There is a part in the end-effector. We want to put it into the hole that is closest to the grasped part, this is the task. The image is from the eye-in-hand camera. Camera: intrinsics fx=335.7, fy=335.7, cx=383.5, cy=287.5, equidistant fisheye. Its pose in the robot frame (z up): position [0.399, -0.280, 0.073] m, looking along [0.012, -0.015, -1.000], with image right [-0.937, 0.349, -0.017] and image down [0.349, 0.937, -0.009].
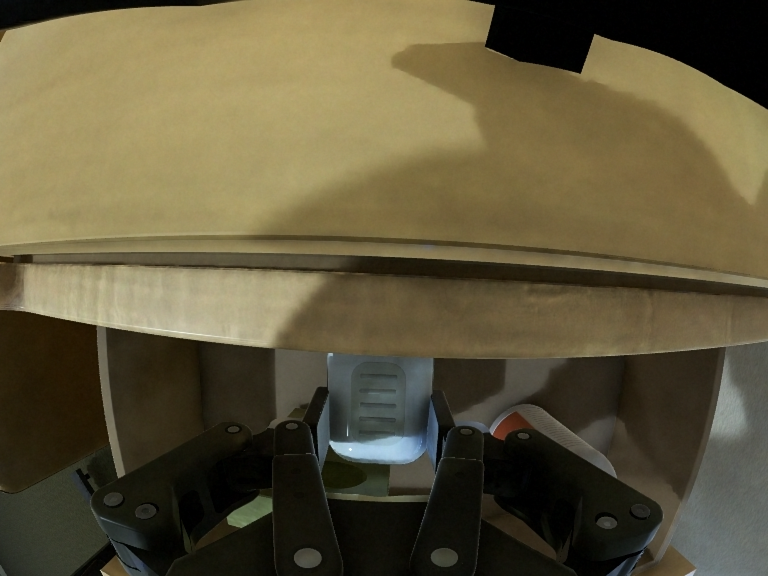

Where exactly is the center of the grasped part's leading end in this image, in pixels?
(377, 462)
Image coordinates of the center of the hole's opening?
(313, 471)
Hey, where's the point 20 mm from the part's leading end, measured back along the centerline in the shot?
(378, 421)
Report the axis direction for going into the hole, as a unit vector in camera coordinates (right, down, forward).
[-0.05, 1.00, -0.01]
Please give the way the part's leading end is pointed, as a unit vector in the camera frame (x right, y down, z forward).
[-0.03, 1.00, -0.08]
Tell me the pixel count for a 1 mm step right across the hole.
2.3
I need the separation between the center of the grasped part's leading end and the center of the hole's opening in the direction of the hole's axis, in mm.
3.8
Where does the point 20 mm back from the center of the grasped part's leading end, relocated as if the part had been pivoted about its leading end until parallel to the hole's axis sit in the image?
(379, 423)
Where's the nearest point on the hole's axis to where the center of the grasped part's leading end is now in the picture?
(313, 464)
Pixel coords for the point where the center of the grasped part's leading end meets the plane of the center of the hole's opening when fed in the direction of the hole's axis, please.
(377, 469)
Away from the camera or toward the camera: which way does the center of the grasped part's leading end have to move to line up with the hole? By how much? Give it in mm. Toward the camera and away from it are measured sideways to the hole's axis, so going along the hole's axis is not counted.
4.2 mm toward
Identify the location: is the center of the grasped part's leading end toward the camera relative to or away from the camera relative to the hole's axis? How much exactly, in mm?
4.2 mm away
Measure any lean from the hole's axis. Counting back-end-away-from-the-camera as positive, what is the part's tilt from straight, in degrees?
4 degrees
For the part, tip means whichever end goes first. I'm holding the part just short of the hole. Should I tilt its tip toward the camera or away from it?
Away from the camera.
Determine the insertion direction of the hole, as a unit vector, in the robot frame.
[0.40, 0.92, 0.00]
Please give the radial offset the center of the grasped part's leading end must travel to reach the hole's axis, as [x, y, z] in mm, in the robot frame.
[25.7, -11.1, 7.4]
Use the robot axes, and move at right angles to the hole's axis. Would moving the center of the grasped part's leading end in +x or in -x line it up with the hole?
+x
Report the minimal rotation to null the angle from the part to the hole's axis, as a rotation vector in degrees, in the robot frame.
[-4, 2, -1]
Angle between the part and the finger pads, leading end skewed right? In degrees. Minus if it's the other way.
0
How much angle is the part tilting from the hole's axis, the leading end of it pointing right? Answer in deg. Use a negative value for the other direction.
1
